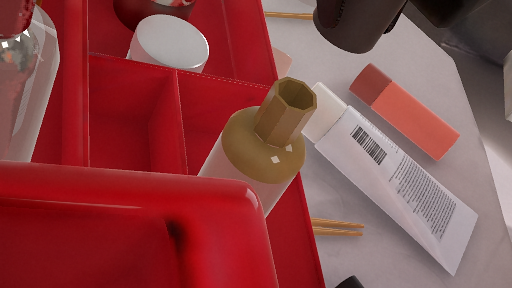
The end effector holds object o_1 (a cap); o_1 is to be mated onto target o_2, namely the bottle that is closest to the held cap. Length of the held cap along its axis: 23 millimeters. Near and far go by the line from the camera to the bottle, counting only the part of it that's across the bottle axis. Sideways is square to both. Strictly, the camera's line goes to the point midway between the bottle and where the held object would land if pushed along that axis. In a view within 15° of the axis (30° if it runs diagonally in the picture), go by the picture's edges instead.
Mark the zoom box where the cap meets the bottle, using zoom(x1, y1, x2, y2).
zoom(190, 0, 430, 240)
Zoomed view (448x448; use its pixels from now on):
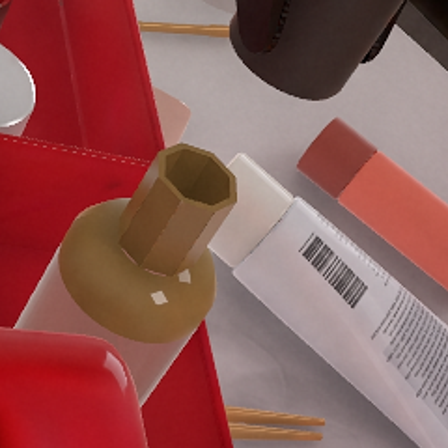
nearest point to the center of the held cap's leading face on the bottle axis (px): [287, 34]
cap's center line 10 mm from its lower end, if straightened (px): [312, 13]
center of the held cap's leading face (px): [284, 57]
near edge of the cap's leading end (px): [266, 86]
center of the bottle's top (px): [198, 176]

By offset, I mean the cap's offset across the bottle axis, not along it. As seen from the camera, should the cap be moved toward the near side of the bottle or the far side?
far

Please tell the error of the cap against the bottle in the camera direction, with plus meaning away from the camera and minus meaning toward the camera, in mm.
-7 mm

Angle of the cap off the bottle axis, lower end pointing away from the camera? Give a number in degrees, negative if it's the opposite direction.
-3
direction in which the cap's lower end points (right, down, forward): [-0.41, 0.64, 0.65]

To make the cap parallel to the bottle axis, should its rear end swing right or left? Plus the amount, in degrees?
left, 1°
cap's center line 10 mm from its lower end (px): [313, 12]
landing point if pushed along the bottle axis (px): [193, 200]
